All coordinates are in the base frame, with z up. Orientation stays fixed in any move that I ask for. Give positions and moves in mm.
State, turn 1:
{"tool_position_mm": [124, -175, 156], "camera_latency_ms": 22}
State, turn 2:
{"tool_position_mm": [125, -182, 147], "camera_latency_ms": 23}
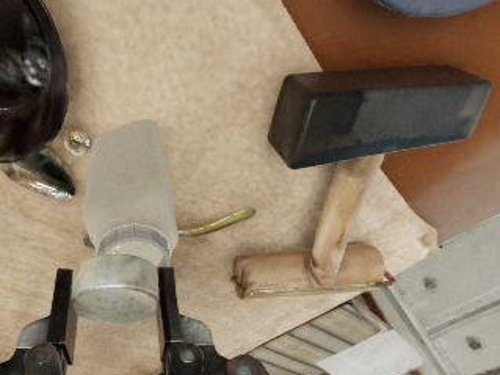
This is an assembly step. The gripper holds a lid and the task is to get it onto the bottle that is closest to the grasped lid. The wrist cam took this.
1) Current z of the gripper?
147
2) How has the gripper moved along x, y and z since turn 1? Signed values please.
[1, -7, -9]
